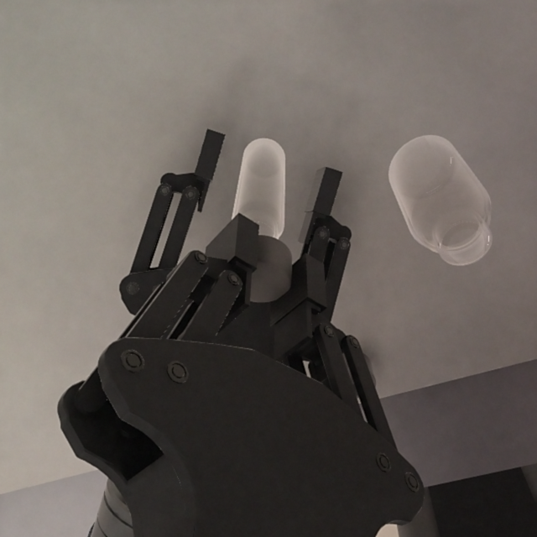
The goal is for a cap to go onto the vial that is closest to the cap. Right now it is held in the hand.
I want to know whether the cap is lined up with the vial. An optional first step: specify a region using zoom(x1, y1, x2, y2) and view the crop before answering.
zoom(180, 180, 310, 310)
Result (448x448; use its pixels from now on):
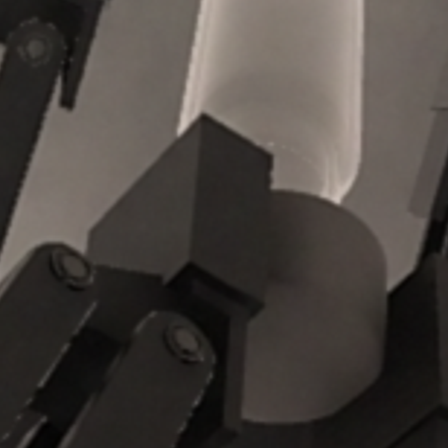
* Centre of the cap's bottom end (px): (280, 261)
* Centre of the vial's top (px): (262, 210)
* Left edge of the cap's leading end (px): (173, 251)
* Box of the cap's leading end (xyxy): [174, 184, 387, 332]
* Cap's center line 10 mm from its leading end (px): (273, 339)
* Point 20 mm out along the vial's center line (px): (252, 314)
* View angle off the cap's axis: 46.0°
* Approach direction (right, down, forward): [0.03, -0.54, 0.84]
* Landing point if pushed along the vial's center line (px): (287, 169)
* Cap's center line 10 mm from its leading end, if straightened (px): (276, 319)
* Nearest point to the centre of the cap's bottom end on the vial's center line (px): (253, 303)

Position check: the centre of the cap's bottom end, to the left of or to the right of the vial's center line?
Right

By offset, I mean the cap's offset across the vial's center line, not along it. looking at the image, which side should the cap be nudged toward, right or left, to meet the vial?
left

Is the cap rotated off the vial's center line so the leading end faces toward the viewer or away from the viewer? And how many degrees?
Toward, 14.5°

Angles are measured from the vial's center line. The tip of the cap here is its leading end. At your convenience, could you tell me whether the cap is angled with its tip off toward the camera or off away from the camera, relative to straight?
Toward

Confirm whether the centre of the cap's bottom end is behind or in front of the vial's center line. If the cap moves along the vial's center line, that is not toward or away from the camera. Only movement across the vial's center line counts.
In front
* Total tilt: 14.5°
